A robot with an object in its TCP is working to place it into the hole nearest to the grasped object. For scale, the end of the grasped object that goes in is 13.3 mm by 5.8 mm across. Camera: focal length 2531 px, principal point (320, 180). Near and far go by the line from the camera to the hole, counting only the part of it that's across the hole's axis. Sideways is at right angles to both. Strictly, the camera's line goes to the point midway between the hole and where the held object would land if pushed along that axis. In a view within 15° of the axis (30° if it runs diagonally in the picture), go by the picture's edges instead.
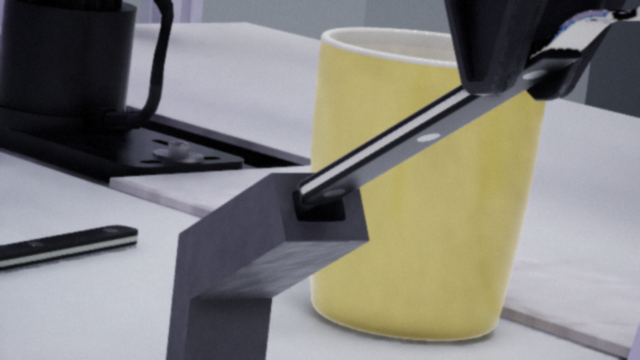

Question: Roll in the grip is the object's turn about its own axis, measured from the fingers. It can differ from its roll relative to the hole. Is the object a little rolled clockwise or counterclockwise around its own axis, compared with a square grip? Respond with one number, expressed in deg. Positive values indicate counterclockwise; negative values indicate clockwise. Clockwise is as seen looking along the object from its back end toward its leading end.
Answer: 3

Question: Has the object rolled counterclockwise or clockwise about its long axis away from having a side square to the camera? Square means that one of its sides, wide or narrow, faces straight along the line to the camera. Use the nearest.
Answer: Clockwise

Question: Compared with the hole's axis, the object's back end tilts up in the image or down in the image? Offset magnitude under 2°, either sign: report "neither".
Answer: neither

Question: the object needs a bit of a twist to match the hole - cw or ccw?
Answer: cw

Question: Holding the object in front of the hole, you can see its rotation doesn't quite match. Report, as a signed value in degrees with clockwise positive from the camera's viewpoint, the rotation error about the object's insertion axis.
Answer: -2 degrees

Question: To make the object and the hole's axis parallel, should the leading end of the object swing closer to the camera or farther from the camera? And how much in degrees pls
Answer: 0°

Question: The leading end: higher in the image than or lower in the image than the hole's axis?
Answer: Higher

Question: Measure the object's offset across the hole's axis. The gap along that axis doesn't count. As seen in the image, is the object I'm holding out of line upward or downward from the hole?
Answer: upward

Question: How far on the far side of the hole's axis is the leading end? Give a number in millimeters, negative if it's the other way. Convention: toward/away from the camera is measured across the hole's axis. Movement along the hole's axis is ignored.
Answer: -1.6

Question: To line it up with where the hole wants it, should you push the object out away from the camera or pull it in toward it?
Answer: Push out

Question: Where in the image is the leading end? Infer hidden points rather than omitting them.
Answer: (309, 197)

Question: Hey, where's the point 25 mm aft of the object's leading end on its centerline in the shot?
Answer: (357, 168)

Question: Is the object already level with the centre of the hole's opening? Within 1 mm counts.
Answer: Yes

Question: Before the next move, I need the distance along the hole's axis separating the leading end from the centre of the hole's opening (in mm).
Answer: 0.5

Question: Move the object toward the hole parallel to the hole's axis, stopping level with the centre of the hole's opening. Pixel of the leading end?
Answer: (308, 197)
